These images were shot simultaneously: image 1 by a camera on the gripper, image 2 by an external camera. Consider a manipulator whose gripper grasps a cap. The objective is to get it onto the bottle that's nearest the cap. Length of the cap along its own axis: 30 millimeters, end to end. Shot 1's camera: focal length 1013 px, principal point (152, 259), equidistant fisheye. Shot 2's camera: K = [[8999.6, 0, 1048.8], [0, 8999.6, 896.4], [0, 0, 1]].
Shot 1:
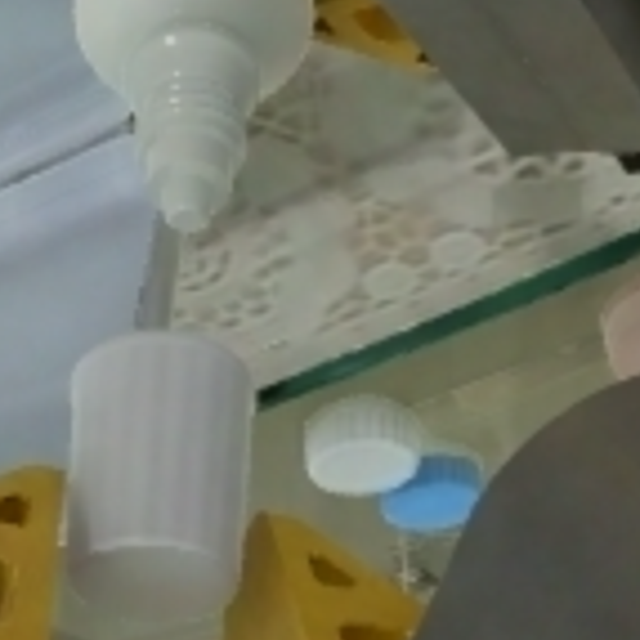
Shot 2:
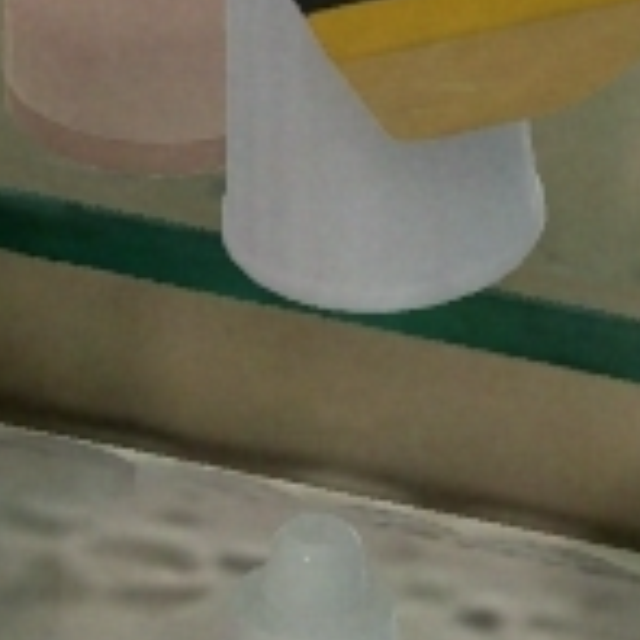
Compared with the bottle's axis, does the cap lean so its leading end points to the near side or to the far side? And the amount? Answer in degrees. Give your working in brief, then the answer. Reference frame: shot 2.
If it were straight, the cap would be seen about 60° from end-on
It's seen about 57° from end-on
Its rear end leans 60 - 57 = 3° to the near side, so its leading end points to the far side
Final answer: 3° to the far side
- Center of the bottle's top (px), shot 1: (187, 221)
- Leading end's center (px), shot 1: (163, 390)
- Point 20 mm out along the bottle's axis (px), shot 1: (182, 329)
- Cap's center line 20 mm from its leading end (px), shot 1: (156, 516)
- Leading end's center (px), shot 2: (384, 225)
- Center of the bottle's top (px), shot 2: (317, 529)
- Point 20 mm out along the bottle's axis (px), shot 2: (325, 309)
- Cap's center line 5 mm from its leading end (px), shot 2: (380, 170)
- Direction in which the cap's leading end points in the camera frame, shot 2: [0.02, 0.79, 0.61]
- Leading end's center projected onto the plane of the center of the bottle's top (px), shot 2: (371, 530)
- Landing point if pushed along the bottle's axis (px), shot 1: (172, 237)
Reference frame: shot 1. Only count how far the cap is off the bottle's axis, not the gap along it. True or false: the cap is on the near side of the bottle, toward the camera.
False
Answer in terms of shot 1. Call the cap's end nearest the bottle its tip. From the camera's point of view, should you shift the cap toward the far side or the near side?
The near side
